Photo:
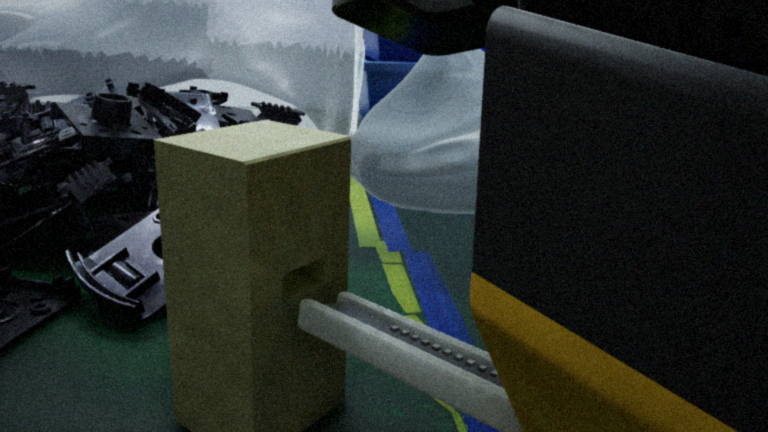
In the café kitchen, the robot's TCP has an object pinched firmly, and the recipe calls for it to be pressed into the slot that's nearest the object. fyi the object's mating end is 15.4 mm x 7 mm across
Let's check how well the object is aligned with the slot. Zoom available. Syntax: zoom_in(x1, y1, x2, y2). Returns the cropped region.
zoom_in(220, 122, 530, 432)
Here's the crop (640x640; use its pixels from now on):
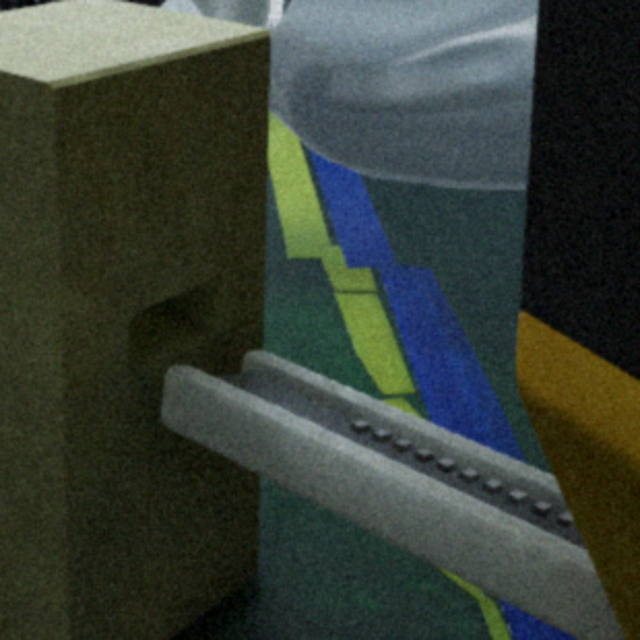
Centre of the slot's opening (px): [177, 325]
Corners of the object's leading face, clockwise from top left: [160, 363], [261, 344], [253, 401], [153, 425]
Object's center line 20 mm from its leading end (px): [341, 445]
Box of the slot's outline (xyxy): [128, 273, 223, 380]
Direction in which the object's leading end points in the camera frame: [-0.74, -0.23, 0.63]
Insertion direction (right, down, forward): [-0.82, -0.22, 0.54]
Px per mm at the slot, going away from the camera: 5.3
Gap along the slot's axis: 6 mm
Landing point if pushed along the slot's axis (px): [166, 367]
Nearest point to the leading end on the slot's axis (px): [220, 340]
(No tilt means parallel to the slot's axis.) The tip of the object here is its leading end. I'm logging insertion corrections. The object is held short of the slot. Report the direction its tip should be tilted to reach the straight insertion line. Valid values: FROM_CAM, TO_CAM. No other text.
TO_CAM
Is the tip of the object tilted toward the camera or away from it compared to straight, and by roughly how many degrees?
Away from the camera, 7°
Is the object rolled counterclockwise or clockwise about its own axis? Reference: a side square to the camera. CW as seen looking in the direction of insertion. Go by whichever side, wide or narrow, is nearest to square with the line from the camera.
Counterclockwise
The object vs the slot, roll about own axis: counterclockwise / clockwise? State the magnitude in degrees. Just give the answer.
10° clockwise
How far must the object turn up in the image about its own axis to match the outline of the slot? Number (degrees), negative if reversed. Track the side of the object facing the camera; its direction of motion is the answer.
-10
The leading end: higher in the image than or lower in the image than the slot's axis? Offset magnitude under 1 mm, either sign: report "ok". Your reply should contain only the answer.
Lower
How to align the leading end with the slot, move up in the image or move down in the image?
Up
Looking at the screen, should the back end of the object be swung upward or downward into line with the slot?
upward
